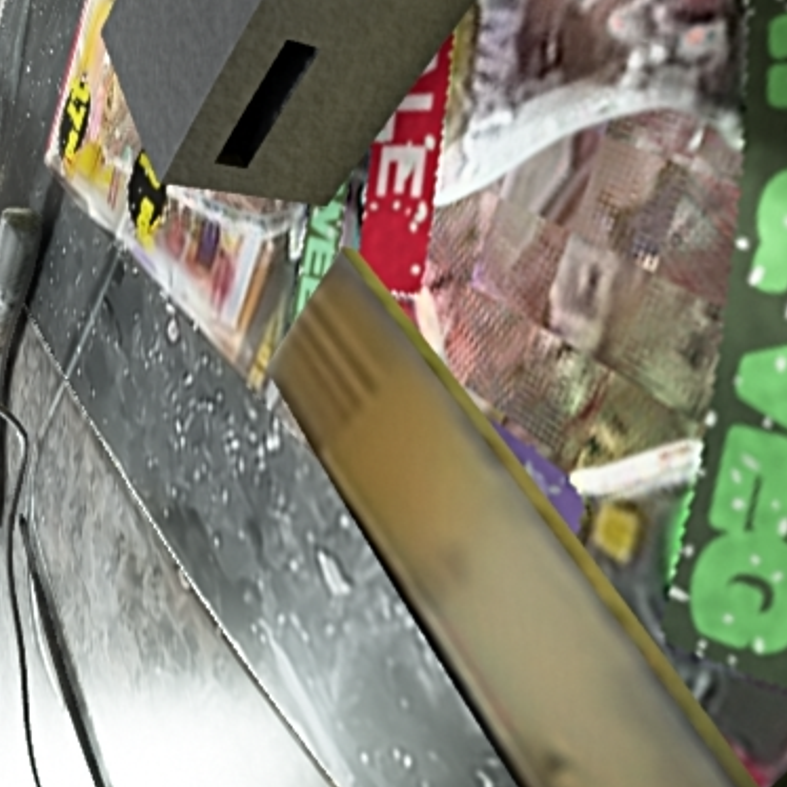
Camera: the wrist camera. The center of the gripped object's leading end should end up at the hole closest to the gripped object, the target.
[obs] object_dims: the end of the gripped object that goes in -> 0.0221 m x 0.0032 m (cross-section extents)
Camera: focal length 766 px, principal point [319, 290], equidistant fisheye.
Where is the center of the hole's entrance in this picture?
[265, 107]
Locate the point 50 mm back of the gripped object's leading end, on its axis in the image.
[511, 610]
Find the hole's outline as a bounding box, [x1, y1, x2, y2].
[213, 38, 321, 168]
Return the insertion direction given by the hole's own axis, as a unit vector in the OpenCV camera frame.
[-0.40, -0.75, 0.53]
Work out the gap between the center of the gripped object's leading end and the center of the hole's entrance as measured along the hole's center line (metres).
0.0339 m
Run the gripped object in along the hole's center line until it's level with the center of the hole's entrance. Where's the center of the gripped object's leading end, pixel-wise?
[228, 152]
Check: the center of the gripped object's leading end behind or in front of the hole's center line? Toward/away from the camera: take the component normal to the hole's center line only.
Behind
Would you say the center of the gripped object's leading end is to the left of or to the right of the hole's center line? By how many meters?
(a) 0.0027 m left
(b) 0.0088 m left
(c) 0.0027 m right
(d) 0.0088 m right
b
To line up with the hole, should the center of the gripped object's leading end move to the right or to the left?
Right
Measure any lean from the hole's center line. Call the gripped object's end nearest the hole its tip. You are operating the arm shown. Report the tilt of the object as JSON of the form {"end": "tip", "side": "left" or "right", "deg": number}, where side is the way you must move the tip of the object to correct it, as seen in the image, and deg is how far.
{"end": "tip", "side": "right", "deg": 6}
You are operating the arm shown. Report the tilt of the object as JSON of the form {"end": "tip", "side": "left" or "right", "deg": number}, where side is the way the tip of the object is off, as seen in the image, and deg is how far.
{"end": "tip", "side": "left", "deg": 6}
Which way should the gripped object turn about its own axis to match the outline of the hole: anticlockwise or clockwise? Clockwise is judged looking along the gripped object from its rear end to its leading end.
Anticlockwise
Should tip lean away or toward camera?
toward
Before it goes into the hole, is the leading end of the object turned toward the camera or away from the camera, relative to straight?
away
